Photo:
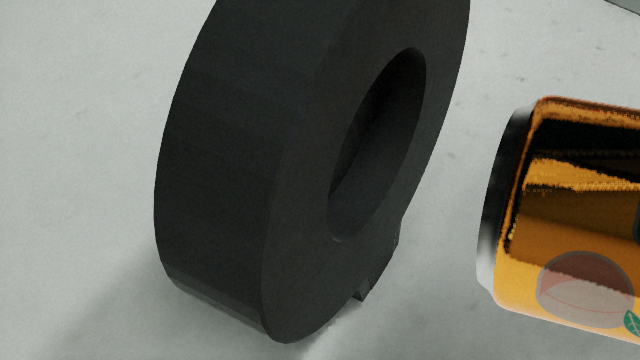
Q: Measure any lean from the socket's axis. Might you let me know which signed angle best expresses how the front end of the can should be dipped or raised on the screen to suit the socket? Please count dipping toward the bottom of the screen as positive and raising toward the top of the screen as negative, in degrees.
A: -10.3°
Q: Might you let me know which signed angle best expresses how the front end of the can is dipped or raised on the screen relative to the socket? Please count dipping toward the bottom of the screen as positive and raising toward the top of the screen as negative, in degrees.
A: +10.3°
